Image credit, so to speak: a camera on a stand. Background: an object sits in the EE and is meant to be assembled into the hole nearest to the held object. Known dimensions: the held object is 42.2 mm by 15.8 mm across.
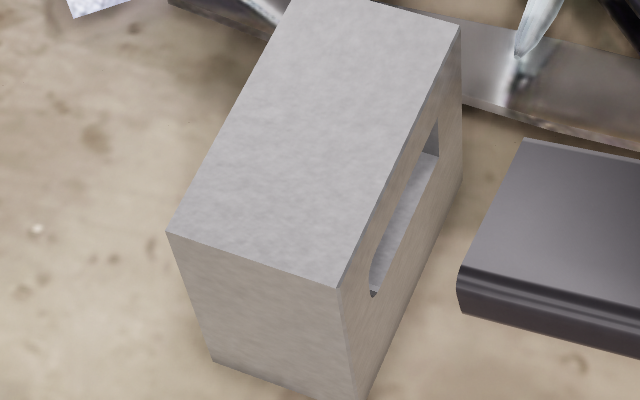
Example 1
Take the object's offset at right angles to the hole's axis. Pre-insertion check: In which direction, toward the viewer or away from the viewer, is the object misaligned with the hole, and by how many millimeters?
Toward the viewer, 4.5 mm
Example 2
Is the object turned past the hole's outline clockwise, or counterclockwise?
clockwise
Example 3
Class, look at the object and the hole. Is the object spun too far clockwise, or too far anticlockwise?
clockwise
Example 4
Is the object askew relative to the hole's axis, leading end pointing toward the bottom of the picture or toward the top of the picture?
down
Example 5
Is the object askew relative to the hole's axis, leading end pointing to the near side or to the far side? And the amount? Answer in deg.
far side, 10.1 degrees
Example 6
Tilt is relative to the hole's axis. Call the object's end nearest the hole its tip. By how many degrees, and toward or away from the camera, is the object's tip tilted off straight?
10.1 degrees, away from the camera.
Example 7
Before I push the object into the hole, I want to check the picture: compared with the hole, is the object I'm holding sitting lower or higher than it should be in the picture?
higher
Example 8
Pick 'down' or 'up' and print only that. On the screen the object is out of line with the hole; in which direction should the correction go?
down
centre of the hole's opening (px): [404, 210]
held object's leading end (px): [494, 228]
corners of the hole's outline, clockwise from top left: [437, 116], [439, 157], [371, 305], [366, 269]
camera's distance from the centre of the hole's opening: 32.7 cm
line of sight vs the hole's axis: 77.1 degrees
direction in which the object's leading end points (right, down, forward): [-0.87, -0.20, 0.44]
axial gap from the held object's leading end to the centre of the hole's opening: 21.9 mm
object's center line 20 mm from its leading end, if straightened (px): [580, 255]
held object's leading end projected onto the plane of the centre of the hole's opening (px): [403, 200]
